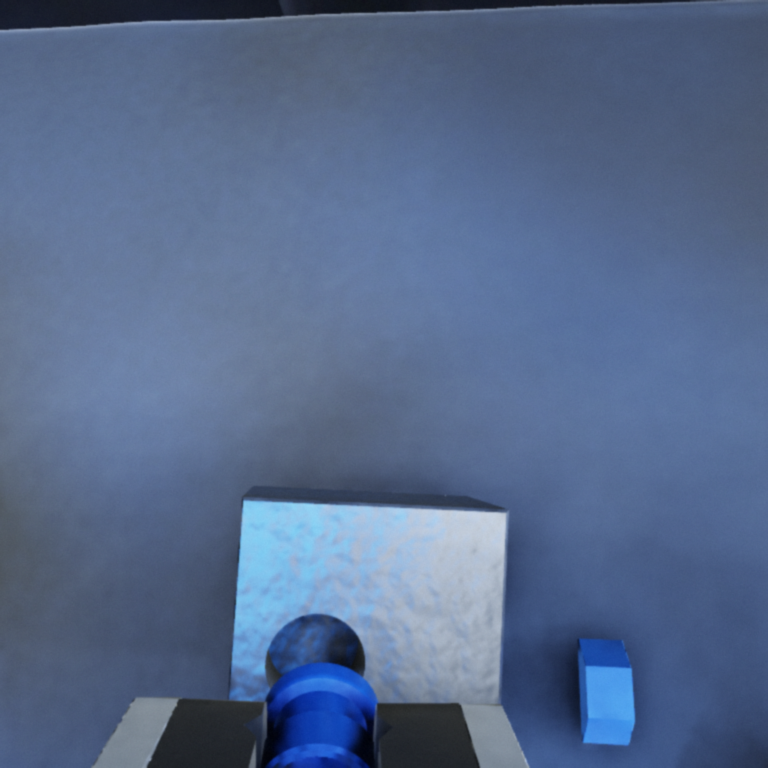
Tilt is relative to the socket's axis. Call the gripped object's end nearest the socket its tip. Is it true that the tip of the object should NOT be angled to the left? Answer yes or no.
no

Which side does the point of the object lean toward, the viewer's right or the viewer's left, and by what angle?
The viewer's right, 5°

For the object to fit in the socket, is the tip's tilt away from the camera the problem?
No

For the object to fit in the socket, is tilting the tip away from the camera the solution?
Yes

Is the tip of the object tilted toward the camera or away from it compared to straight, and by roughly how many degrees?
Toward the camera, 15°

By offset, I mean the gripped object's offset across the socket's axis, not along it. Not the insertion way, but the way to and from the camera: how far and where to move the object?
2 mm farther from the camera

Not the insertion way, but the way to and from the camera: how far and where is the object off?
2 mm too close to the camera

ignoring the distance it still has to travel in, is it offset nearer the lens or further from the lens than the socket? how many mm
nearer the lens, 2 mm
